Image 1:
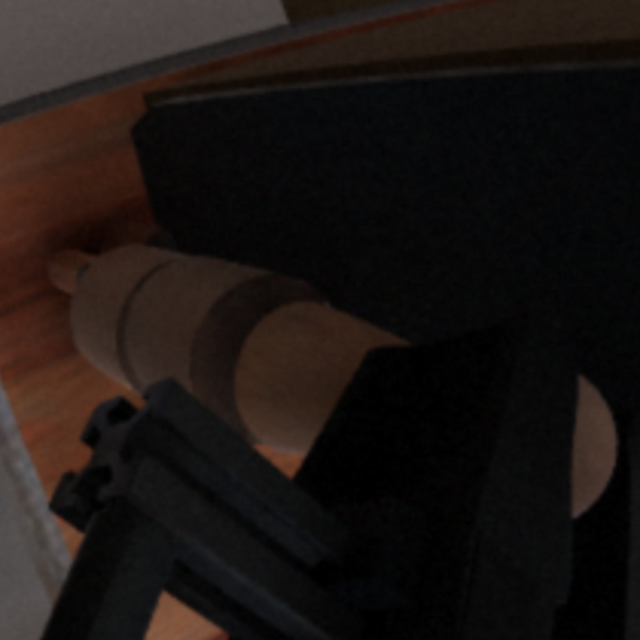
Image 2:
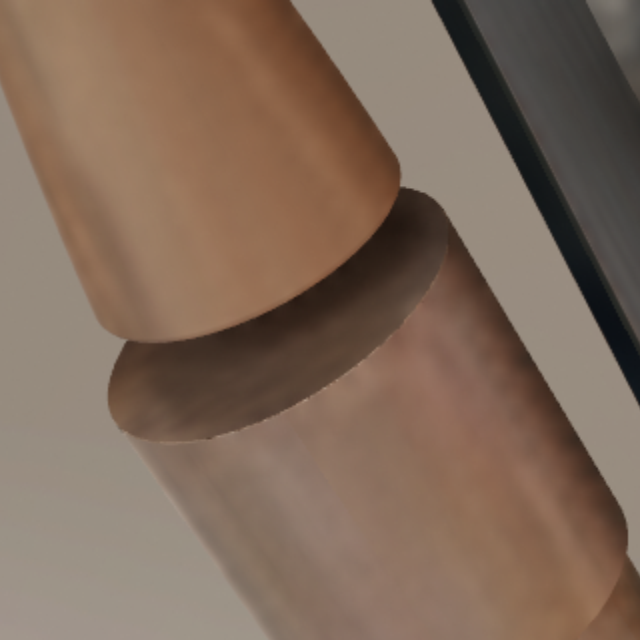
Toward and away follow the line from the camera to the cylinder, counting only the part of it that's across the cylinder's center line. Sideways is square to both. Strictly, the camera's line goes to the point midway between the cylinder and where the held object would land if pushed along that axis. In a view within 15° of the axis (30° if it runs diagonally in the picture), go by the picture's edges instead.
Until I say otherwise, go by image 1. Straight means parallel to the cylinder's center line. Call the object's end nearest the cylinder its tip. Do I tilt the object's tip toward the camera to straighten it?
No.
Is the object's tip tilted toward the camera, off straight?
Yes.
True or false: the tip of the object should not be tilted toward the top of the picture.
False
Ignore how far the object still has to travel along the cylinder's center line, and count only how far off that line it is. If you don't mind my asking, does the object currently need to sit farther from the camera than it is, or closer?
closer
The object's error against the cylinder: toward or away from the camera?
Away
